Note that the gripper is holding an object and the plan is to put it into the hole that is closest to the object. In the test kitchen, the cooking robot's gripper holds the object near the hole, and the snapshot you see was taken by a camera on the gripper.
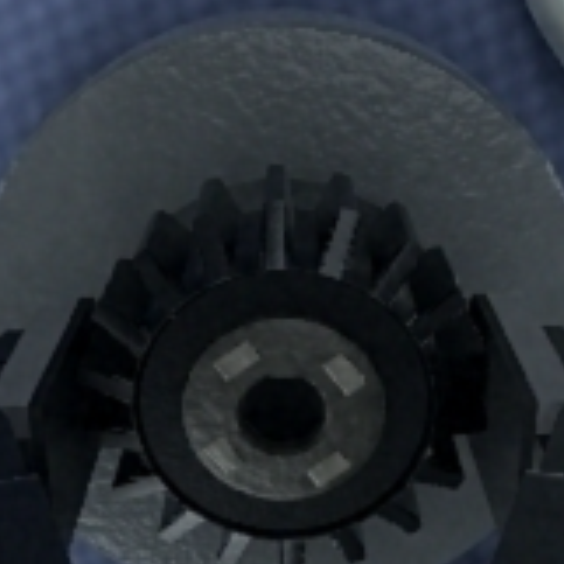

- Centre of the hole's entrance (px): (280, 344)
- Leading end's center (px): (283, 344)
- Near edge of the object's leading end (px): (288, 163)
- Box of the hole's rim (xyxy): [111, 176, 450, 494]
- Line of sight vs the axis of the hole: 22°
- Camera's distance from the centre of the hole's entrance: 17.7 cm
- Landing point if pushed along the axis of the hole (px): (284, 301)
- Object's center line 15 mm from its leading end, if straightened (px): (283, 388)
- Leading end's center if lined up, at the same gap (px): (279, 391)
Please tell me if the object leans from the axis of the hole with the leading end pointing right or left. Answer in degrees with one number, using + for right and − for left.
0
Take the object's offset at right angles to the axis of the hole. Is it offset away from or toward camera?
Toward
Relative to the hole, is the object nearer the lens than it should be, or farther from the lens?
Nearer
